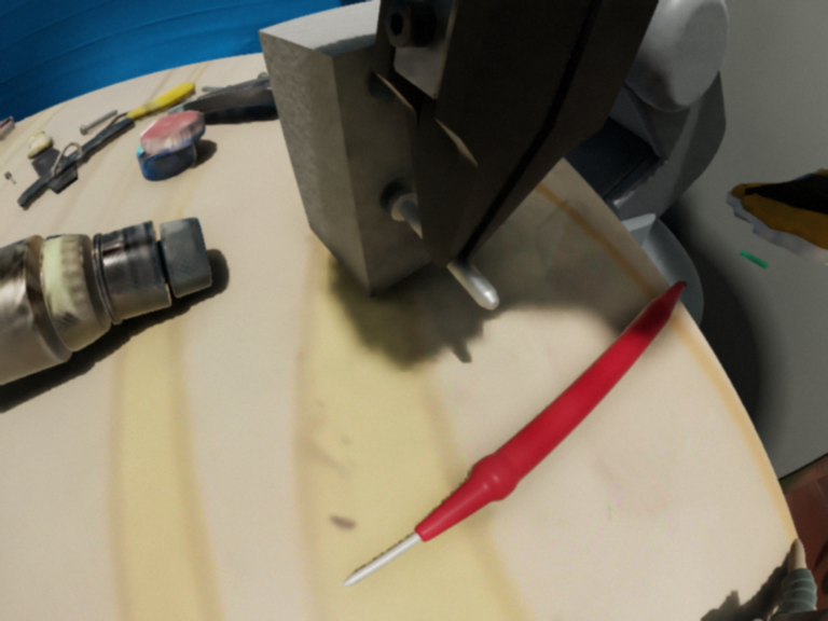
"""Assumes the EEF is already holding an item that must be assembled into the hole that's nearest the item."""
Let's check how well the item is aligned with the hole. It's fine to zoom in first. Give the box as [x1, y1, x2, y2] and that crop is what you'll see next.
[330, 140, 500, 310]
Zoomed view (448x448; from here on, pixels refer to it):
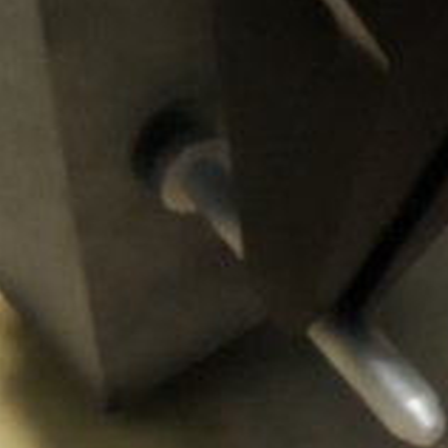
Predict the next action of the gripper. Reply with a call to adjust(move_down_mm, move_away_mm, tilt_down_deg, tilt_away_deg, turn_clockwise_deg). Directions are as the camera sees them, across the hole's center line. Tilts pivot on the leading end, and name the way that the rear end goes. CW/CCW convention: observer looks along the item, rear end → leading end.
adjust(0.0, 0.7, -5, 4, 0)
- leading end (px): (182, 157)
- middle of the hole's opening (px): (171, 147)
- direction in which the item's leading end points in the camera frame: [-0.52, -0.71, 0.48]
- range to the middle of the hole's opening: 8.4 cm
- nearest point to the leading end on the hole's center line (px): (187, 160)
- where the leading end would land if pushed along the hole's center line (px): (167, 144)
